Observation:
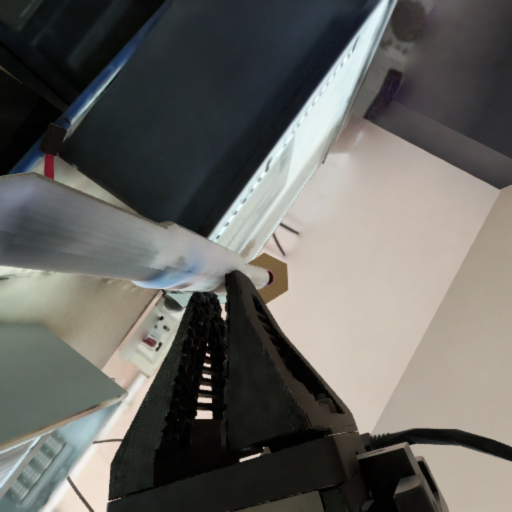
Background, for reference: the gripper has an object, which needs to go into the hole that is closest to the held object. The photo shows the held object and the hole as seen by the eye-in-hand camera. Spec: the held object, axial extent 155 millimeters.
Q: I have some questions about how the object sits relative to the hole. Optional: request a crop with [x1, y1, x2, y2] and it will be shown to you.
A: [210, 230, 310, 330]
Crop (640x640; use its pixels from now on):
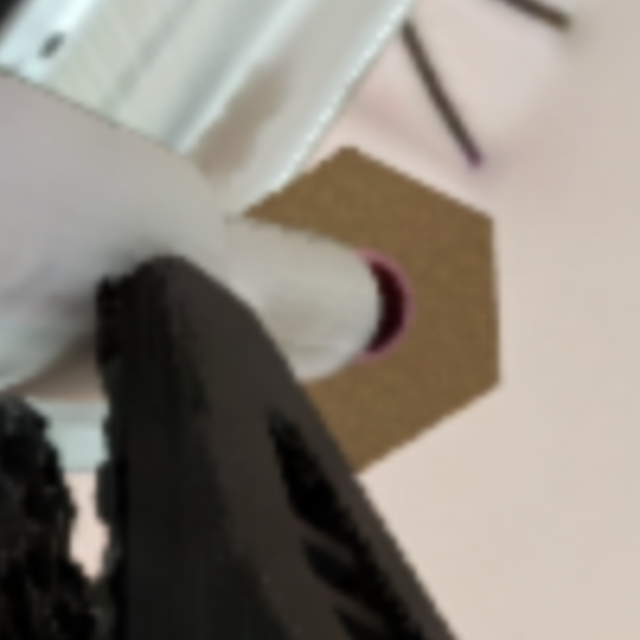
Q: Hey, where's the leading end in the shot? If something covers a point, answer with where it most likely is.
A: (308, 308)
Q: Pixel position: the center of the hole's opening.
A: (354, 307)
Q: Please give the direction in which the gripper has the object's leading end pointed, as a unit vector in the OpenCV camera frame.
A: [0.36, 0.17, 0.92]
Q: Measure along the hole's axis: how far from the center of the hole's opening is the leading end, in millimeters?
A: Unclear when looking along the axis: probably 121 to 156 mm. A side view would settle it.
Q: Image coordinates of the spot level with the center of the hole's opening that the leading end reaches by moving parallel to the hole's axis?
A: (391, 313)
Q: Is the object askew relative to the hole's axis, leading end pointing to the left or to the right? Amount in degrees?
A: right, 14 degrees
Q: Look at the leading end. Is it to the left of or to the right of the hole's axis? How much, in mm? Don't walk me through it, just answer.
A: right, 7.2 mm
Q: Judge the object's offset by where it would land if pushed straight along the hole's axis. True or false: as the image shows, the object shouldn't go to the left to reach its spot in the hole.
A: False
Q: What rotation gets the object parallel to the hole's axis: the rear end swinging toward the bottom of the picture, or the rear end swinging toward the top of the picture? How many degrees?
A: down, 5 degrees
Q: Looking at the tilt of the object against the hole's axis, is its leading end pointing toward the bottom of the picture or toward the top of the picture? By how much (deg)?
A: down, 5 degrees
